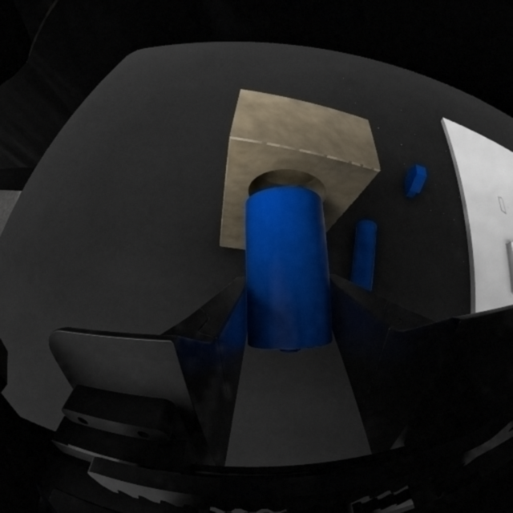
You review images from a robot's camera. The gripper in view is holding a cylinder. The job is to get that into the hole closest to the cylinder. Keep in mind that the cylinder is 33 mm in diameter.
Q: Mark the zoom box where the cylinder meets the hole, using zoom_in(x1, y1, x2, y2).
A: zoom_in(90, 80, 380, 370)
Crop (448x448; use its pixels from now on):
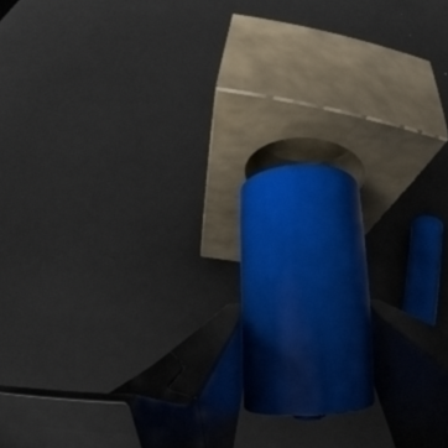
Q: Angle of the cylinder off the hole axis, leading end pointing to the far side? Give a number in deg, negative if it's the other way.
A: -9
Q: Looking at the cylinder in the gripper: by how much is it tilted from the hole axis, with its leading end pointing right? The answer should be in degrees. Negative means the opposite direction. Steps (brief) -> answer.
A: Leading end at (298, 190)
50 mm back along its center line: (308, 375)
If it were straight, that would be at (288, 373)
The difference has a component of 20.7 px right
At about 4.09 px/mm, that's 20.7 / 4.09 = 5.1 mm
Its tail end leans asin(5.1 / 50) = 6° that way, so its leading end points left
=> -6
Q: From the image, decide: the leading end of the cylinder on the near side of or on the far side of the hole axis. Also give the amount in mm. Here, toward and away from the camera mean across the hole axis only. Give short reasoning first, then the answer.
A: Leading end at (298, 190), hole at (304, 176)
Gap along the axis ≈ 4.4 mm
Pushed straight in, it lands at (299, 177)
Its miss has a component of 0.8 px to the far side
Scale that way ≈ 2.0 px/mm
Offset = 0.8 / 2.0 = 0.4 mm
=> far side, 0.4 mm
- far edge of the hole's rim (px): (303, 207)
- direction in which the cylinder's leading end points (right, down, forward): [-0.03, -0.98, 0.22]
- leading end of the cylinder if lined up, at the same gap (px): (304, 189)
